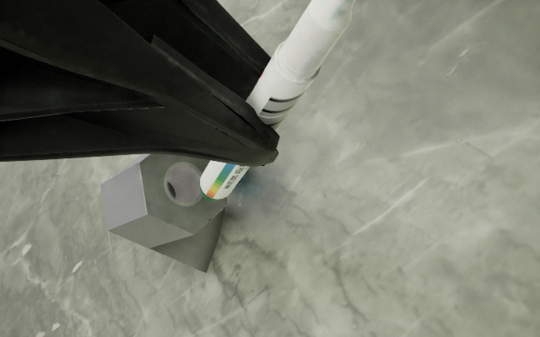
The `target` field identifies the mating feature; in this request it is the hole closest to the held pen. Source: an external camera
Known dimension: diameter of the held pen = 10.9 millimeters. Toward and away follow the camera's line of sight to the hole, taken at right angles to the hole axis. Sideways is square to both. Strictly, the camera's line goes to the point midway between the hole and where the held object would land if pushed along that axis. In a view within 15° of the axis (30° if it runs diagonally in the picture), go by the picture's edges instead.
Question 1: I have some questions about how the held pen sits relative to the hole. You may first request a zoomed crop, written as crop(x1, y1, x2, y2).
crop(150, 130, 310, 290)
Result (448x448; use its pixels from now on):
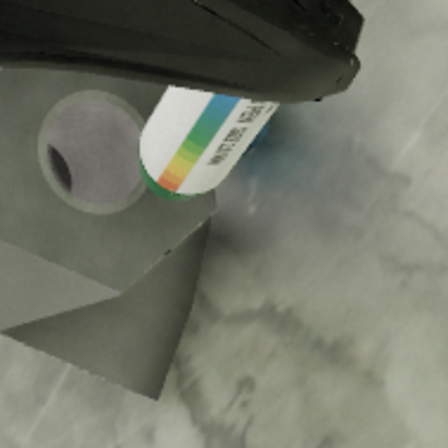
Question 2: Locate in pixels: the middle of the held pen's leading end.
(175, 166)
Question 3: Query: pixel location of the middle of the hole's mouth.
(97, 151)
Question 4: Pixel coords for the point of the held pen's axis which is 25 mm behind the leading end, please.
(216, 104)
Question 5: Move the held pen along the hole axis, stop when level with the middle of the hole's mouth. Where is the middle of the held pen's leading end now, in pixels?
(149, 176)
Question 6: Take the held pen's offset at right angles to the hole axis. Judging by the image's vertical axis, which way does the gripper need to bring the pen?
Up
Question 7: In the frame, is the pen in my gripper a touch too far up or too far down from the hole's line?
down
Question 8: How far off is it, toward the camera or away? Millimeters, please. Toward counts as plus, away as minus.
-5 mm
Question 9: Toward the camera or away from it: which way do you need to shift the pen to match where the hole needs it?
Toward
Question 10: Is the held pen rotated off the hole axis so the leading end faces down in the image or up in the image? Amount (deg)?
Down, 10.6°
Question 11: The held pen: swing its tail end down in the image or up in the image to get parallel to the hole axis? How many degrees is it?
Down, 10.6°
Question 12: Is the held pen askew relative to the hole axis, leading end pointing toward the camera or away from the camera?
Away
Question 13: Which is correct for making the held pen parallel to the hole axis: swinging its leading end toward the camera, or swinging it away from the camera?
Toward
